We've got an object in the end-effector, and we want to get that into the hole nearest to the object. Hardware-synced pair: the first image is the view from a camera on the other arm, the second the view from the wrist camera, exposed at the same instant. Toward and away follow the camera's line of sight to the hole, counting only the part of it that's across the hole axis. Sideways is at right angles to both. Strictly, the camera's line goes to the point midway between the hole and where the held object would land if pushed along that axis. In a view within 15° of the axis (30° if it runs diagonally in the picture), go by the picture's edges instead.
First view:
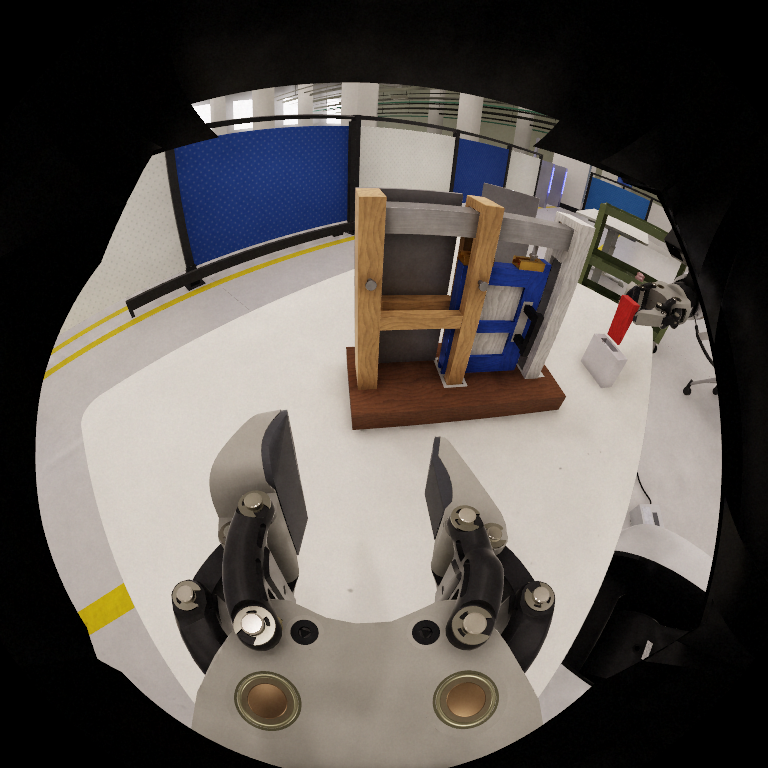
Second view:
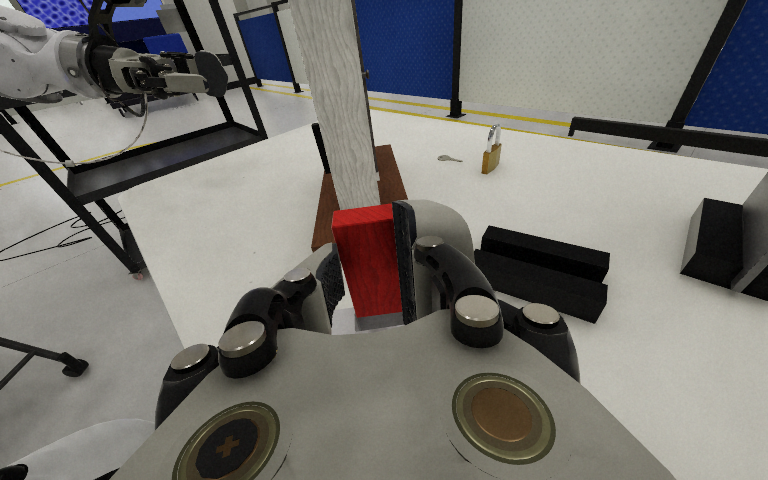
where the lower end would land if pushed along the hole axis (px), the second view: (381, 321)
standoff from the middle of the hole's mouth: 9 mm
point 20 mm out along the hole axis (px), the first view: (615, 333)
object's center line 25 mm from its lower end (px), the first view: (619, 325)
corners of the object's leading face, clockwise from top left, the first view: (606, 333), (609, 333), (619, 345), (617, 345)
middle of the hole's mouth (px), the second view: (380, 318)
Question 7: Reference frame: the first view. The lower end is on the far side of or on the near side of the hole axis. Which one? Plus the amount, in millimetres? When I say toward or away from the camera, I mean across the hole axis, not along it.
far side, 3 mm
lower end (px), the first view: (613, 339)
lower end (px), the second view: (380, 312)
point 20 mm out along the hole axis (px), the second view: (376, 296)
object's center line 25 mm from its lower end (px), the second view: (374, 282)
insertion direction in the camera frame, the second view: [0.12, 0.78, 0.62]
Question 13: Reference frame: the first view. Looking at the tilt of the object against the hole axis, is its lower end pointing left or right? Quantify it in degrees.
right, 1°
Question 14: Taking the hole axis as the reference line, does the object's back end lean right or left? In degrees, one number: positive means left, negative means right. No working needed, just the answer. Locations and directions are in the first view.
1
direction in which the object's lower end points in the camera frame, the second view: [0.11, 0.80, 0.60]
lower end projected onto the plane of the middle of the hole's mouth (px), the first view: (610, 344)
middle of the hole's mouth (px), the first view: (609, 344)
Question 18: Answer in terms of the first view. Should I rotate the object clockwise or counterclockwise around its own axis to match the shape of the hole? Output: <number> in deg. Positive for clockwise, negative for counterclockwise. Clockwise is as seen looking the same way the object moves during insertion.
-1
